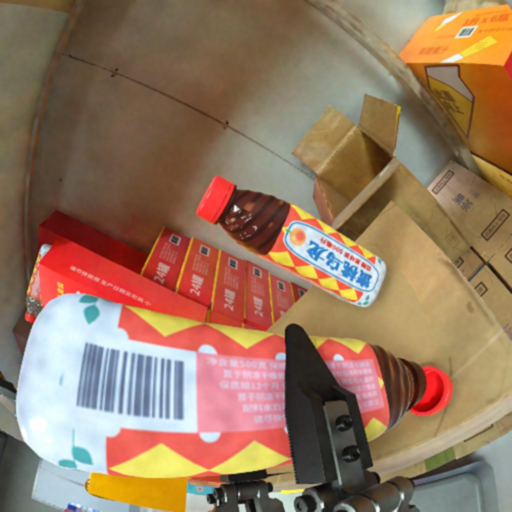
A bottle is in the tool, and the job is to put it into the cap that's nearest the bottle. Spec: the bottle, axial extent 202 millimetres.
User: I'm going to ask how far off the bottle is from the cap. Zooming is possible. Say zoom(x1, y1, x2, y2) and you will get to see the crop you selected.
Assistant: zoom(250, 220, 510, 480)
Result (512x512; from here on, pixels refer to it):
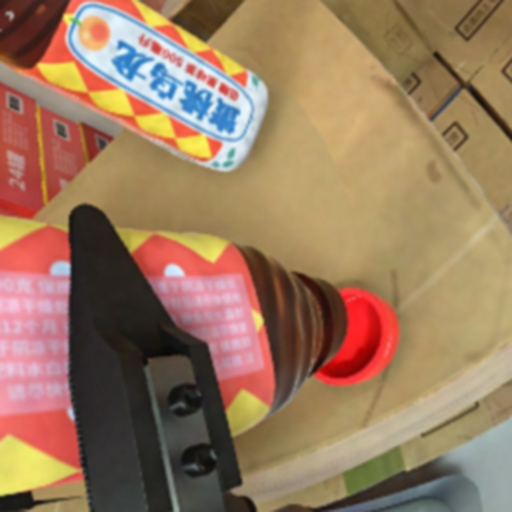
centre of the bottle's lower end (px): [307, 323]
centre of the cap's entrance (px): [343, 336]
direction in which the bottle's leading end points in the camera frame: [0.89, 0.22, 0.39]
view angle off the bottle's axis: 32 deg
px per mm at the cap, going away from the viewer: 2.1
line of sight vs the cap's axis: 25 deg
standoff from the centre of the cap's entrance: 32 mm
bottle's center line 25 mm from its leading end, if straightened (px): [270, 316]
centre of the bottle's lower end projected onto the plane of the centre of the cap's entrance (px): [343, 329]
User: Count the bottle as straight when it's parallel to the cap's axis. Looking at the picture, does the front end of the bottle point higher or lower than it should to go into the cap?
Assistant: higher
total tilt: 12 deg
